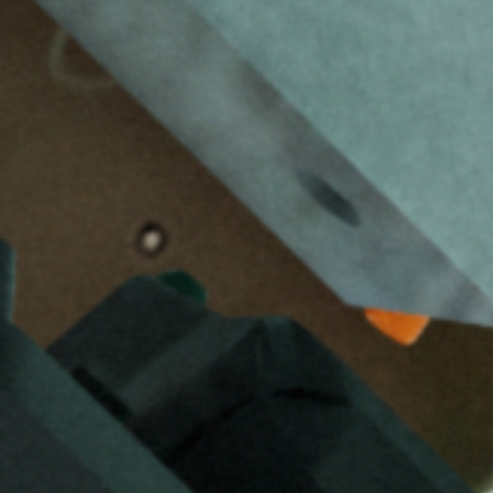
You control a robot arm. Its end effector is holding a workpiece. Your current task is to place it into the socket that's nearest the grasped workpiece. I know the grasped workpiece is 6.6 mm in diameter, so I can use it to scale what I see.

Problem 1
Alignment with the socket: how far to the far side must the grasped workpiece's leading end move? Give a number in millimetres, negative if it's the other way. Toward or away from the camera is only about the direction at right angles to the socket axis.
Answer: 4.3
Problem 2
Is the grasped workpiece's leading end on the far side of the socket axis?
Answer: no
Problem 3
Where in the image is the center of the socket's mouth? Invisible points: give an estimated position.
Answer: (327,197)
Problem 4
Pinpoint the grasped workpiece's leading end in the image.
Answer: (191,281)
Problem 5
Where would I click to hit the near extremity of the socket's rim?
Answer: (334,189)
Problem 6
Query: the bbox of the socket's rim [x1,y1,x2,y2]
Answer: [293, 167, 362, 227]
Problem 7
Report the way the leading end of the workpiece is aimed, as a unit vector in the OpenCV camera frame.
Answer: [0.61, -0.69, 0.38]
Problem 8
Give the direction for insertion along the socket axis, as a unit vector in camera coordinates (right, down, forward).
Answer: [0.64, -0.69, 0.33]
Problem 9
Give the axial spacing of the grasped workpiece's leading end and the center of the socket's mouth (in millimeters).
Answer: 15.7
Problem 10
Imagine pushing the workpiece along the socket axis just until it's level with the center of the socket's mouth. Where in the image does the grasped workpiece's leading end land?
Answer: (296,156)
